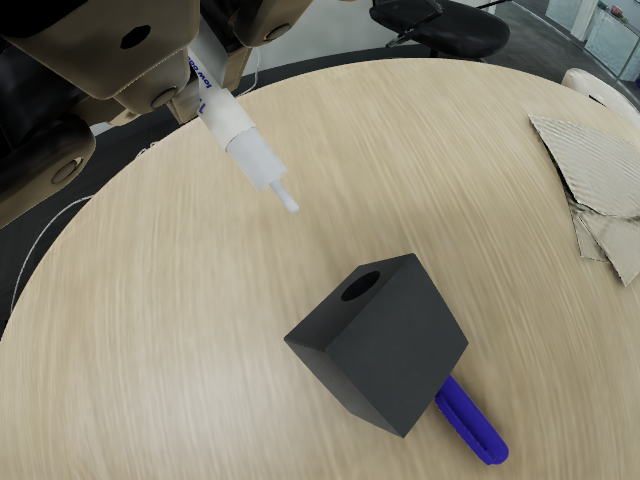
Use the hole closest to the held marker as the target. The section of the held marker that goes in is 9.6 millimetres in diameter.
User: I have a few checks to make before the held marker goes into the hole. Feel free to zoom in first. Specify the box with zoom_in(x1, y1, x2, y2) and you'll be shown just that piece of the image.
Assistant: zoom_in(170, 90, 460, 380)
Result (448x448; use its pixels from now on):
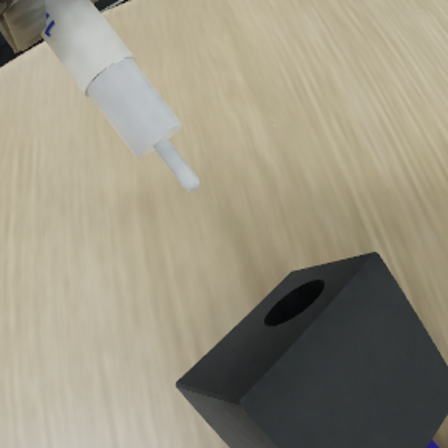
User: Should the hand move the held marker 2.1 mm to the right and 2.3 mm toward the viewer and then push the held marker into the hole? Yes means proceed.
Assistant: Yes. It's already straight, so go ahead.
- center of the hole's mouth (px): (294, 302)
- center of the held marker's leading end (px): (196, 189)
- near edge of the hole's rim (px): (301, 312)
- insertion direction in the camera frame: [0.59, 0.80, 0.12]
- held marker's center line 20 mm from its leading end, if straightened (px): (128, 96)
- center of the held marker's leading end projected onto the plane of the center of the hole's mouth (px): (282, 306)
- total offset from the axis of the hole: 3.1 mm
